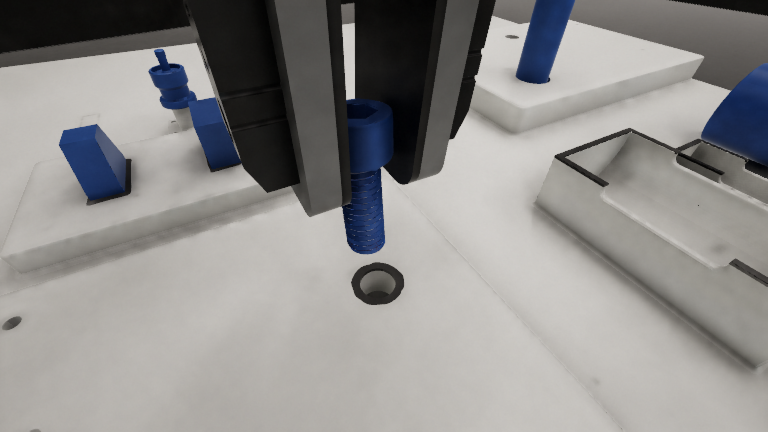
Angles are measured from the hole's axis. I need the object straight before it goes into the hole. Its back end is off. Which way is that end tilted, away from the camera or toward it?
Away from the camera.
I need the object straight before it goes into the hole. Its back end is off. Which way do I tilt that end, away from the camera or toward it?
Toward the camera.
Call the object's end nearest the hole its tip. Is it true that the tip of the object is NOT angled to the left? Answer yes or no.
yes
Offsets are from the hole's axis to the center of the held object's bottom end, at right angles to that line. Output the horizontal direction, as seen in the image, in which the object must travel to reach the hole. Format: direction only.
right
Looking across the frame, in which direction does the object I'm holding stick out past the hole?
To the left.
